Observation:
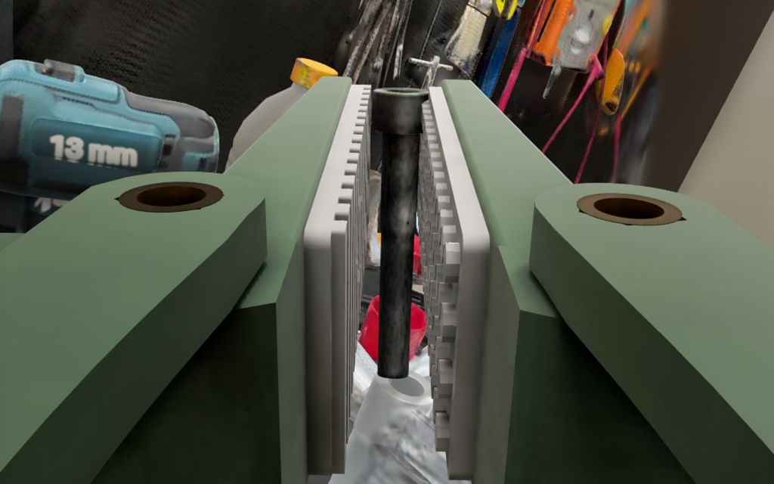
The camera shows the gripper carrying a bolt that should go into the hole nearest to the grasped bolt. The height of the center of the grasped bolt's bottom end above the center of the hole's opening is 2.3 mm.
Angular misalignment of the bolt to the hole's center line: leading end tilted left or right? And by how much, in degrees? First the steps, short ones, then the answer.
Leading end at (392, 376)
30 mm back along its center line: (398, 211)
If it were straight, that would be at (457, 223)
The difference has a component of 58.9 px left
At about 6.27 px/mm, that's 58.9 / 6.27 = 9.4 mm
Its top leans asin(9.4 / 30) = 18° that way, so its leading end points right
Answer: Right, 18°

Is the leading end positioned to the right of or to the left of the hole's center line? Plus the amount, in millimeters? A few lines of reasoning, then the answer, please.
Leading end at (392, 376), hole at (406, 384)
Gap along the axis ≈ 2.3 mm
Pushed straight in, it lands at (388, 386)
Its miss has a component of 15.8 px left
Scale that way ≈ 5.71 px/mm
Offset = 15.8 / 5.71 = 2.8 mm
Answer: Left, 2.8 mm

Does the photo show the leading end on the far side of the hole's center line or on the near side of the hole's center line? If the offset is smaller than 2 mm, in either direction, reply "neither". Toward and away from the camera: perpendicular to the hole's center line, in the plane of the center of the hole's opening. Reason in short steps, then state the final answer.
Leading end at (392, 376), hole at (406, 384)
Gap along the axis ≈ 2.3 mm
Pushed straight in, it lands at (388, 386)
Its miss has a component of 9.9 px to the near side
Scale that way ≈ 2.85 px/mm
Offset = 9.9 / 2.85 = 3.5 mm
Answer: Near side

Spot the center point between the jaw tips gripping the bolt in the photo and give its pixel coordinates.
(394, 157)
